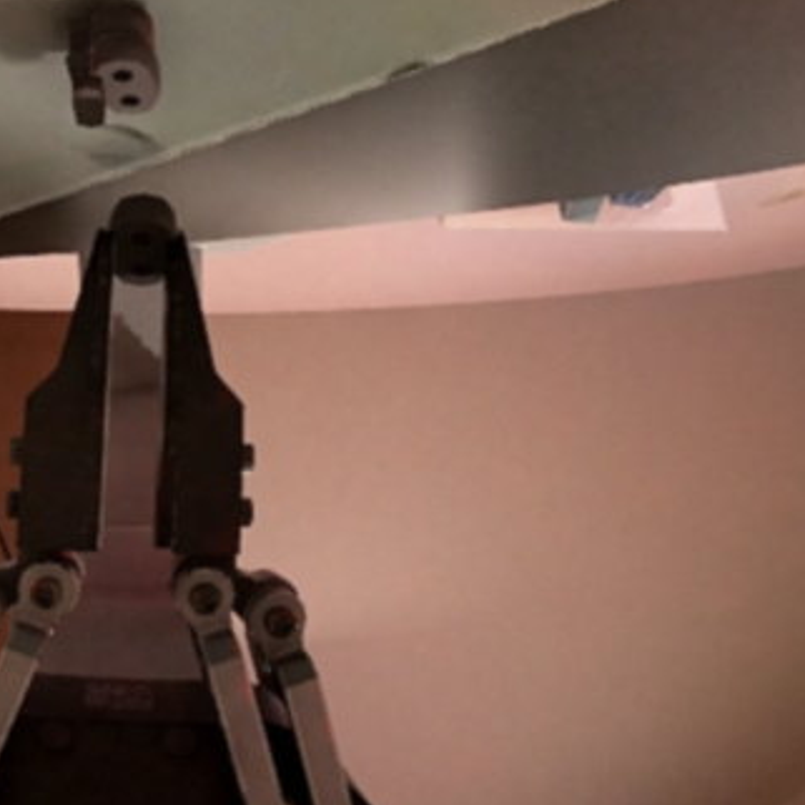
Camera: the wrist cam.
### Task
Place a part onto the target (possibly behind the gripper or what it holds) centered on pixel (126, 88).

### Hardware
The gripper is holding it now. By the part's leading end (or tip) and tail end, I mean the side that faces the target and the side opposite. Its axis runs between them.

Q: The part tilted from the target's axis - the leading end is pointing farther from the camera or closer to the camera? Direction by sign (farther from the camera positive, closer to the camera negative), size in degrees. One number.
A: 20

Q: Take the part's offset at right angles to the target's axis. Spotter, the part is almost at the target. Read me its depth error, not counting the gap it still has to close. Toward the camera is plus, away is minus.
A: -12.1 mm

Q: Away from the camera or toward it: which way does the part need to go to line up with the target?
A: toward

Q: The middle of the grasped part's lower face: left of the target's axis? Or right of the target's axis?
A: Right

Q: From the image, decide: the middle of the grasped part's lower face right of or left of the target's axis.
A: Right

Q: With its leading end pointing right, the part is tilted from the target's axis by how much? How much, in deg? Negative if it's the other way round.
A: 1

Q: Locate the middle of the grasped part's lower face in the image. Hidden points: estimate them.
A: (142, 227)

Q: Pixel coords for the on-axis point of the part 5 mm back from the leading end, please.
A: (141, 246)

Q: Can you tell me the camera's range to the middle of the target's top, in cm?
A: 14.1 cm

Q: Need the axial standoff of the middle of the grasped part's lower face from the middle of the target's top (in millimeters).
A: 25.2

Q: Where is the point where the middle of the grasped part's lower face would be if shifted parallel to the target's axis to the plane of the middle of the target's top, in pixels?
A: (142, 120)

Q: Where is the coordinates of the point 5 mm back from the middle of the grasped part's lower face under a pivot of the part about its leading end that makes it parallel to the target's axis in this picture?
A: (142, 251)

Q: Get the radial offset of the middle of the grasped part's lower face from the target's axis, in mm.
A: 12.6
